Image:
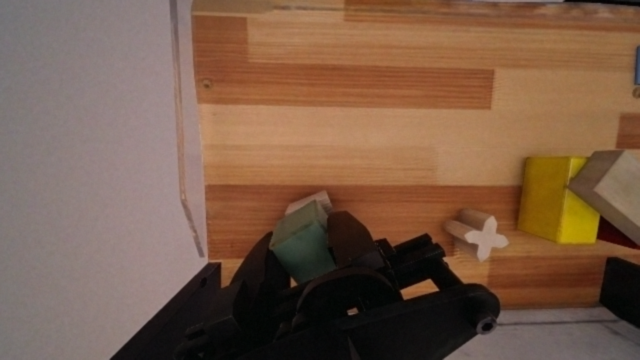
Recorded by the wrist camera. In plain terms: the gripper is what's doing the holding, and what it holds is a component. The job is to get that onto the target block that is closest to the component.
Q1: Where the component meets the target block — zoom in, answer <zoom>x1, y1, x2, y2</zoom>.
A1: <zoom>250, 180, 360, 290</zoom>
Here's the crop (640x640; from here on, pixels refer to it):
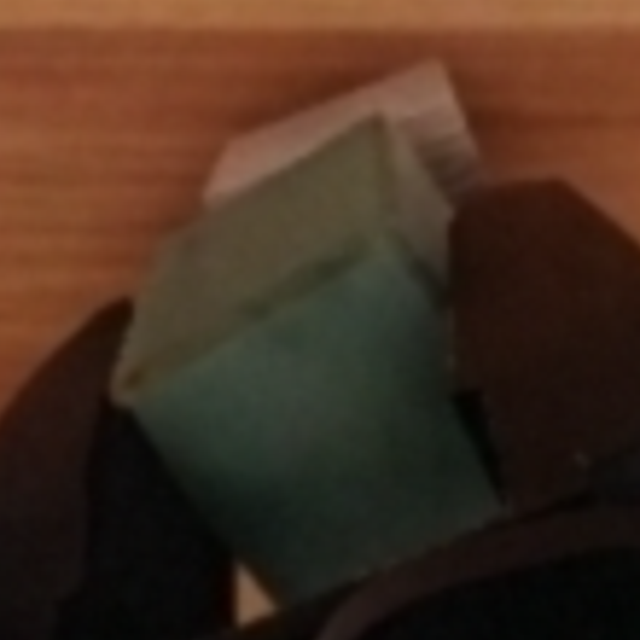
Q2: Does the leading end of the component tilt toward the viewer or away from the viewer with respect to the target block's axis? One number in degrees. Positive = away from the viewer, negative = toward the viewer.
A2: -9
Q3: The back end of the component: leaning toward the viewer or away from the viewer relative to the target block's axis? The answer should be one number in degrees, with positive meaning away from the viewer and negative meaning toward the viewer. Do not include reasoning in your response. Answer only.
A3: 9
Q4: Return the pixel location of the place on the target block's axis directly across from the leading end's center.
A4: [376, 274]
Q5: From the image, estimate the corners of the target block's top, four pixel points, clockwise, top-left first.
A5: [196, 195], [454, 93], [550, 334], [298, 434]
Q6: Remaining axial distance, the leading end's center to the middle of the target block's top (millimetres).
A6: 3.1 mm
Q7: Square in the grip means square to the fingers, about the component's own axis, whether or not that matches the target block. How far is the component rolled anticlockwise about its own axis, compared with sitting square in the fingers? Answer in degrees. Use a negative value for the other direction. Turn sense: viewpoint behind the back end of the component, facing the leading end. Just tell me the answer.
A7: 8
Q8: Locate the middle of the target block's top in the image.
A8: [375, 265]
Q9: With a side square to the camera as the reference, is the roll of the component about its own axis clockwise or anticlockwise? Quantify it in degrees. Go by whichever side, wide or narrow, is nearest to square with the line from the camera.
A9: anticlockwise, 33 deg
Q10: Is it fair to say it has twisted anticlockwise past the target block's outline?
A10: Yes
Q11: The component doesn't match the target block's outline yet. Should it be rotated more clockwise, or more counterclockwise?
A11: It should be rotated more clockwise.
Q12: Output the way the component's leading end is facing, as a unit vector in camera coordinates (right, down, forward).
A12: [-0.05, -0.24, 0.97]
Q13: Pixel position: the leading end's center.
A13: [343, 281]
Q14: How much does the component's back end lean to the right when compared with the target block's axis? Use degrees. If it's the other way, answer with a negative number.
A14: 0
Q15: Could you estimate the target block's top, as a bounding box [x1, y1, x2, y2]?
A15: [196, 93, 550, 434]
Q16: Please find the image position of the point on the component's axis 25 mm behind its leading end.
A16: [341, 416]
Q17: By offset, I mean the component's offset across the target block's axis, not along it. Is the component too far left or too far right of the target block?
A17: left
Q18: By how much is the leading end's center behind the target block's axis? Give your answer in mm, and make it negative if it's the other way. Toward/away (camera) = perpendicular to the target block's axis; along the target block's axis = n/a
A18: 0.7
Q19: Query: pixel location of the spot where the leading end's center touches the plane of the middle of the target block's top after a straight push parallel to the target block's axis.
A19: [343, 271]
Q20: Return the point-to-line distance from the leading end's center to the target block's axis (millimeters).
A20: 3.6 mm
